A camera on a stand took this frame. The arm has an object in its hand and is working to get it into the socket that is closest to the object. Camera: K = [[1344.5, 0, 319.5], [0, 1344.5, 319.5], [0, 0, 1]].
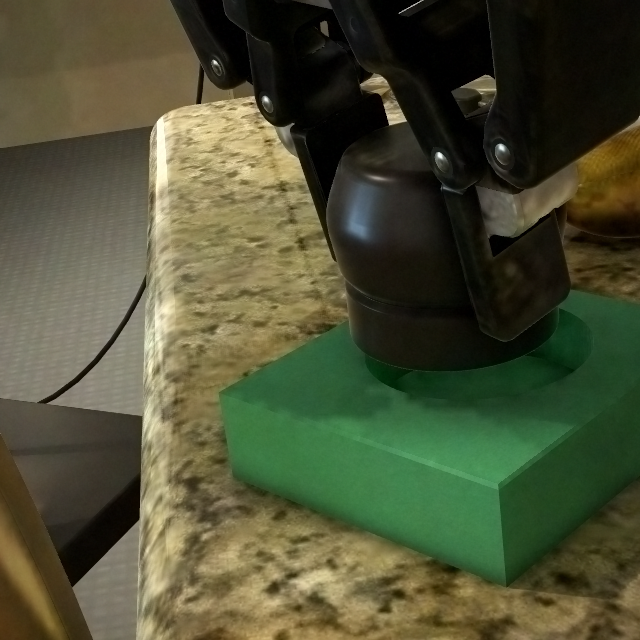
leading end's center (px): [453, 324]
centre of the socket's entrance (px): [477, 345]
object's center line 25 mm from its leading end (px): [447, 222]
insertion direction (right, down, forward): [0.12, 0.91, 0.40]
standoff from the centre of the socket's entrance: 9.1 mm
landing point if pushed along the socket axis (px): [457, 360]
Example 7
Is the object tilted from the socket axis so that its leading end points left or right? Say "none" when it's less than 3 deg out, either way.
none
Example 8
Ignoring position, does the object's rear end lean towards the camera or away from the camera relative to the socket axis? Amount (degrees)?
towards, 1.2 deg
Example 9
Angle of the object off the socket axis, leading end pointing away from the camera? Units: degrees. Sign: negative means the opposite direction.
1.2
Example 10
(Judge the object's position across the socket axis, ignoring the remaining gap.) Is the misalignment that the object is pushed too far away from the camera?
No
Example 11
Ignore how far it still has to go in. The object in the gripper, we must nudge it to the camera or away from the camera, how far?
Away from the camera, 6.8 mm.
